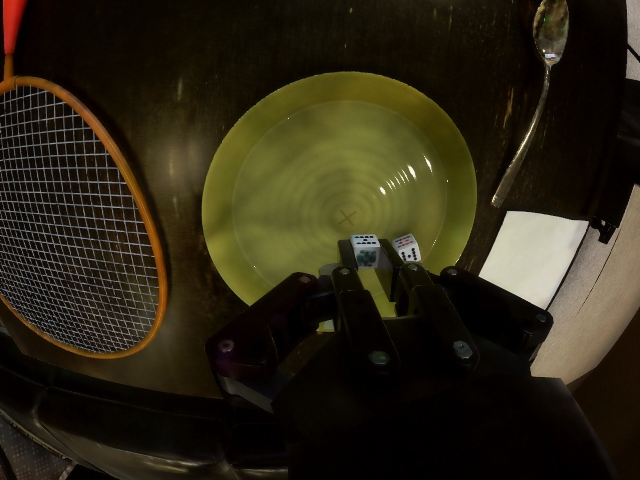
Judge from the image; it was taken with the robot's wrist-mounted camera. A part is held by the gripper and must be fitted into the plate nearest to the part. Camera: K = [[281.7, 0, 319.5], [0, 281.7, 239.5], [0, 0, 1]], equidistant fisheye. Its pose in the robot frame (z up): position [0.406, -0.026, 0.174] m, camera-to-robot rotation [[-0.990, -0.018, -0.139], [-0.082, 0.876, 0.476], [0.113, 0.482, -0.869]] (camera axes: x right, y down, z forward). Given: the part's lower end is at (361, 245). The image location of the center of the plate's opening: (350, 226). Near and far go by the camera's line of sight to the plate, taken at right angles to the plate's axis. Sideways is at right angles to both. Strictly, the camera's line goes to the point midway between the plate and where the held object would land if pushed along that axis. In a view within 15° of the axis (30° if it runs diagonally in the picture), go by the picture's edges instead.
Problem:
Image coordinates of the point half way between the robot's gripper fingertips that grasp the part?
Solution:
(362, 253)
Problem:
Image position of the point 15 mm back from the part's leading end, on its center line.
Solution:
(365, 258)
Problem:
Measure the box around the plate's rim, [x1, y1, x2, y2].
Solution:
[207, 78, 470, 326]
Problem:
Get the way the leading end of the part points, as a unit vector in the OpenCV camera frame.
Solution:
[-0.03, -0.50, 0.86]
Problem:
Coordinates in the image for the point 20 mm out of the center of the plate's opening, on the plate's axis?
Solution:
(358, 241)
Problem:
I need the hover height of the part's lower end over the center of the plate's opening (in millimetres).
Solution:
9.4 mm
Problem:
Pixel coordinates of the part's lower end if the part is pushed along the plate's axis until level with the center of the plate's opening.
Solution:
(358, 237)
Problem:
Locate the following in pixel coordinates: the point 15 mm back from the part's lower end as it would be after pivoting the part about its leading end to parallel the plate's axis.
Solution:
(368, 258)
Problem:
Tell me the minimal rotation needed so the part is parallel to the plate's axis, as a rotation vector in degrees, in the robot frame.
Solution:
[1, -5, 0]
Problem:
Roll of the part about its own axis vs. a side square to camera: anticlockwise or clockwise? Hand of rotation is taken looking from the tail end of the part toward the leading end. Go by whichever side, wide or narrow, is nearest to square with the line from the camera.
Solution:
Clockwise
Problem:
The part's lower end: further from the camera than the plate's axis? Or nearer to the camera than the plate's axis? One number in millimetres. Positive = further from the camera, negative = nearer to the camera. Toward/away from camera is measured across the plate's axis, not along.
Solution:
+10.1
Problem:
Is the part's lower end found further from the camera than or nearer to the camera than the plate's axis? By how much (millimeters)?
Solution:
Further, 10.1 mm
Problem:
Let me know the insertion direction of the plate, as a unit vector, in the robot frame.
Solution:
[0.00, 0.00, -1.00]
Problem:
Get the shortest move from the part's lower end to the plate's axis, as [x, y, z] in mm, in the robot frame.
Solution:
[6.1, -8.1, 0.0]
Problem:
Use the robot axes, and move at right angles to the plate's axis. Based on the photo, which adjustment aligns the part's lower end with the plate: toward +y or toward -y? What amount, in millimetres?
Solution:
-y, 8.1 mm
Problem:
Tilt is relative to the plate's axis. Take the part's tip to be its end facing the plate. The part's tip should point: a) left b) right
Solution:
a
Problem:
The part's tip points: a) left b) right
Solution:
b
